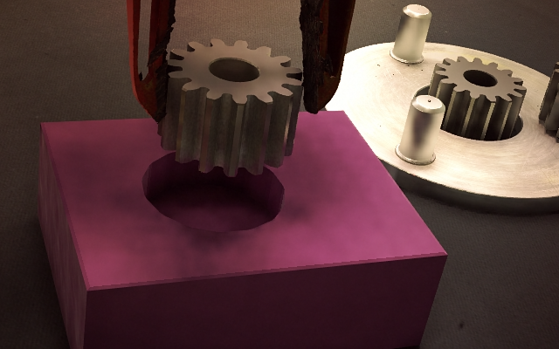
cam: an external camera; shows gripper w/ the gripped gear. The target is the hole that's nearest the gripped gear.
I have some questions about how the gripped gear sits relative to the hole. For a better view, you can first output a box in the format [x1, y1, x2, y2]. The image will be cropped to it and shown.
[100, 0, 400, 300]
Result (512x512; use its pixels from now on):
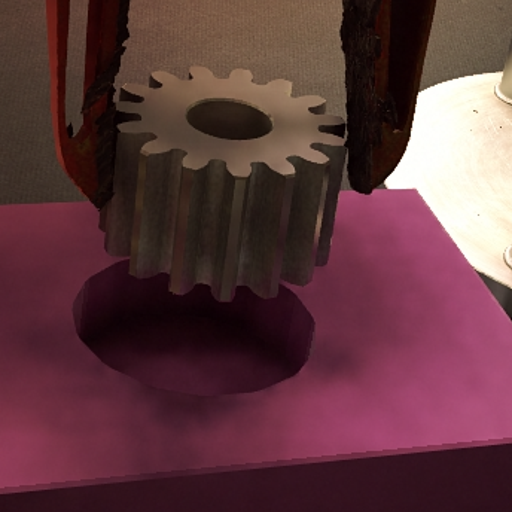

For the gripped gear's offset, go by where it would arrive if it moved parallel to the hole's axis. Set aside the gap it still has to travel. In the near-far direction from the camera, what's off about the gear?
It's too near the camera.

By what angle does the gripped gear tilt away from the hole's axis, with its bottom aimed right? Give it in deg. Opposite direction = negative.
1

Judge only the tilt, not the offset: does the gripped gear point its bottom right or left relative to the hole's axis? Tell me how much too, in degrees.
1° right

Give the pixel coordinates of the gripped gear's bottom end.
(214, 239)

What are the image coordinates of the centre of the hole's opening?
(195, 320)

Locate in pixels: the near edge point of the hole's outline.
(184, 393)

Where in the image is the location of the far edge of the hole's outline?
(205, 255)

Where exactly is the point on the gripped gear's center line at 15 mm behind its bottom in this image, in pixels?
(223, 167)

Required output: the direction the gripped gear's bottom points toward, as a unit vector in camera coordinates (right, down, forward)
[-0.13, 0.83, 0.53]

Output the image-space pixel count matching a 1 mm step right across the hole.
5.3

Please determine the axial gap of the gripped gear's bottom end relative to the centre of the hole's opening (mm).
20

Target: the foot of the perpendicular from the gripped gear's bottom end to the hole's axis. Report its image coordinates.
(208, 232)

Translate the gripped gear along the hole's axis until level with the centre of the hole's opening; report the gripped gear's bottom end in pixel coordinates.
(201, 327)

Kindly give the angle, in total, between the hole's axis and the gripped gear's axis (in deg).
1
